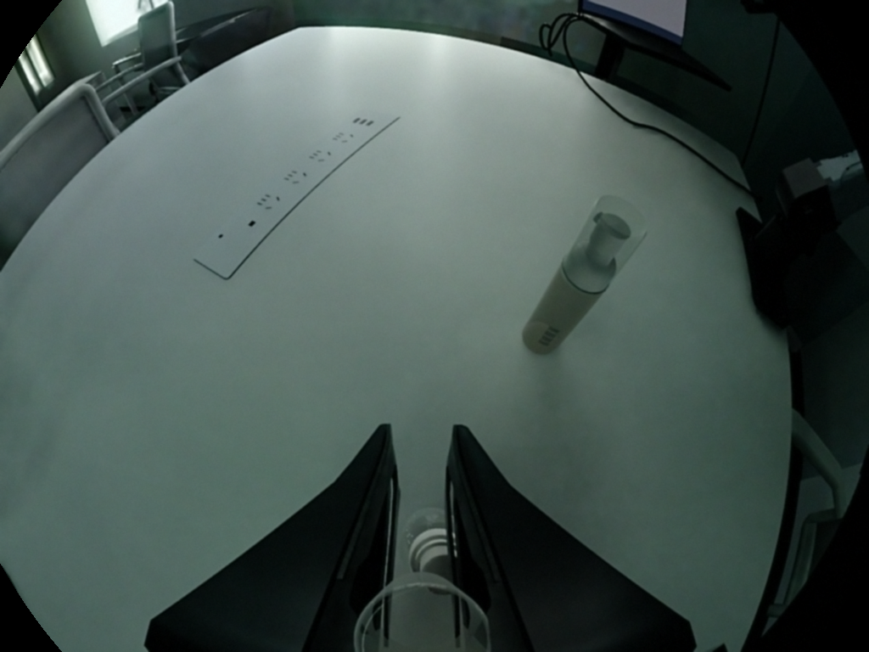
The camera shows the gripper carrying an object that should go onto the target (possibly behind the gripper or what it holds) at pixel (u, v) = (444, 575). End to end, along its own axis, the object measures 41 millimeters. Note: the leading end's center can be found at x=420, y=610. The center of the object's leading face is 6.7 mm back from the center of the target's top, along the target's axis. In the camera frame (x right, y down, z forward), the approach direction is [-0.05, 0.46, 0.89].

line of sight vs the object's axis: 8.8 degrees
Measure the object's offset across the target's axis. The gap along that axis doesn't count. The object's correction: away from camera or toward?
Toward the camera.
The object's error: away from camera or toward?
Away from the camera.
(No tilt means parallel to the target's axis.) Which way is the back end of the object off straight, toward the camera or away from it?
Toward the camera, by 11.5°.
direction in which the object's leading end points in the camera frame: [-0.05, 0.63, 0.78]
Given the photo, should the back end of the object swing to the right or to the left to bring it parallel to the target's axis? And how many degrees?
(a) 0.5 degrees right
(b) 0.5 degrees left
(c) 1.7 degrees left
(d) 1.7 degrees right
c
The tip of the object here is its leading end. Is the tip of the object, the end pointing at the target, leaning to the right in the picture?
No
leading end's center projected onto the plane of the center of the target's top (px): x=420, y=603
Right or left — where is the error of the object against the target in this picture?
Left
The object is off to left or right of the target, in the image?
Left
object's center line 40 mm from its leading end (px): x=423, y=642
